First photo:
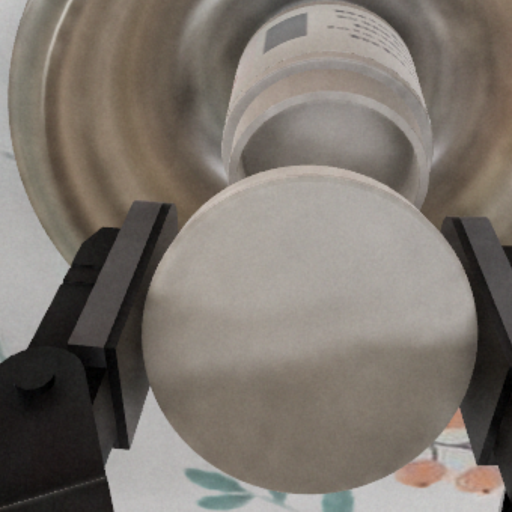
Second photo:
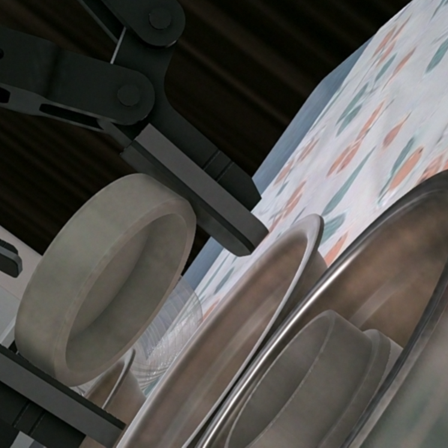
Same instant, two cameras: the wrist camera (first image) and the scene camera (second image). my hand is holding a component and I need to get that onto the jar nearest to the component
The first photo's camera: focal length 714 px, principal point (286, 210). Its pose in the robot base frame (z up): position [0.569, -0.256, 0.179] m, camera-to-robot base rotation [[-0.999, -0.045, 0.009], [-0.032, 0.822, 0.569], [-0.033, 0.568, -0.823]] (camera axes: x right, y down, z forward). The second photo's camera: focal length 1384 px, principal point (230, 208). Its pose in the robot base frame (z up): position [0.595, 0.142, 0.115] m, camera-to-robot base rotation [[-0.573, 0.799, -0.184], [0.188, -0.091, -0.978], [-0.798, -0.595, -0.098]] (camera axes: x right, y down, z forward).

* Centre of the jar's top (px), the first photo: (327, 183)
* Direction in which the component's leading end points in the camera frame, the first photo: [0.00, -0.18, 0.98]
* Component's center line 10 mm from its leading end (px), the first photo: (309, 337)
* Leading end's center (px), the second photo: (128, 294)
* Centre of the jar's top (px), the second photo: (278, 383)
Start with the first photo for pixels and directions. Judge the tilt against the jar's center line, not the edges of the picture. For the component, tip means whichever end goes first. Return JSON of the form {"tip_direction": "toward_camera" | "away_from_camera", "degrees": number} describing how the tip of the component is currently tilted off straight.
{"tip_direction": "away_from_camera", "degrees": 24.3}
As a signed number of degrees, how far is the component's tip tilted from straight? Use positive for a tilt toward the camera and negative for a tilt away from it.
-24.3°
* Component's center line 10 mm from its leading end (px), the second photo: (95, 271)
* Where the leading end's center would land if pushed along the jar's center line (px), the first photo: (309, 185)
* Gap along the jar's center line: 41 mm
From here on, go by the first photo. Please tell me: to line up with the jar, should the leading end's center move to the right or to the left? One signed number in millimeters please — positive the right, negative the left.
4
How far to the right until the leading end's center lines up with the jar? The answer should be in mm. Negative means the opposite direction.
4
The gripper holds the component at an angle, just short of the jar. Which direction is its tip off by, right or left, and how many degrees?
Left, 2.4 degrees
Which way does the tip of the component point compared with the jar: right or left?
Left
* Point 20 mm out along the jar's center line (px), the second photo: (209, 333)
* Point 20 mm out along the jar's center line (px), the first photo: (329, 239)
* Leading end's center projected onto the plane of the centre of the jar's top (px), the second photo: (269, 397)
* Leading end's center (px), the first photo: (307, 316)
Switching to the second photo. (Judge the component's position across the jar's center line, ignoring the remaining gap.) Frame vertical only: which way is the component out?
Toward the bottom
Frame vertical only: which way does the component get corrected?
Toward the top
